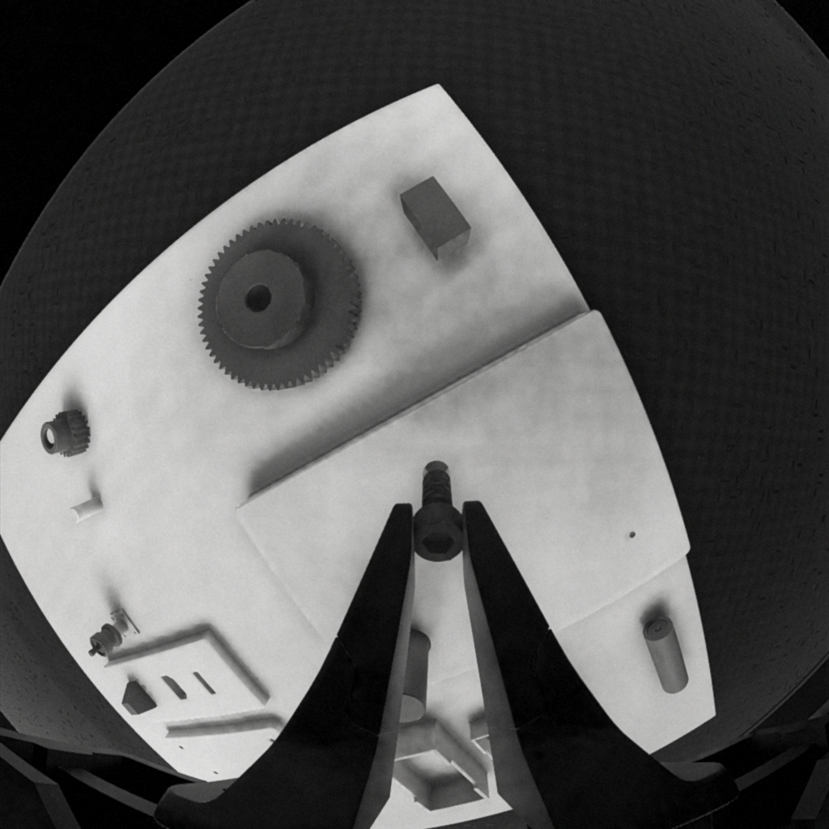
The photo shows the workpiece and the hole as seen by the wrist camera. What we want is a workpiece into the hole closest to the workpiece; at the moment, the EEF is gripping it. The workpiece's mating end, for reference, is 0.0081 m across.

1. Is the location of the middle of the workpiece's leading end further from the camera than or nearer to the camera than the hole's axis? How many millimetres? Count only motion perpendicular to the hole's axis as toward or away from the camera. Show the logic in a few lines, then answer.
Leading end at (436, 480), hole at (436, 473)
Gap along the axis ≈ 15.7 mm
Pushed straight in, it lands at (436, 467)
Its miss has a component of 6.5 px nearer to the camera
Scale that way ≈ 2.91 px/mm
Offset = 6.5 / 2.91 = 2.2 mm
Answer: 2.2 mm nearer
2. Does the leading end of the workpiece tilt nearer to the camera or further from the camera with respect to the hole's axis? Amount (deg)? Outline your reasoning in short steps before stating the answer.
Leading end at (436, 480)
20 mm back along its center line: (437, 522)
If it were straight, that would be at (436, 504)
The difference has a component of 18.7 px further from the camera
At about 3.73 px/mm, that's 18.7 / 3.73 = 5.0 mm
Its back end leans asin(5.0 / 20) = 14° that way, so its leading end points nearer to the camera
Answer: 14 degrees nearer
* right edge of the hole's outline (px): (450, 473)
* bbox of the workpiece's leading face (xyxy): [422, 468, 450, 492]
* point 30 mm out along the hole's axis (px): (436, 504)
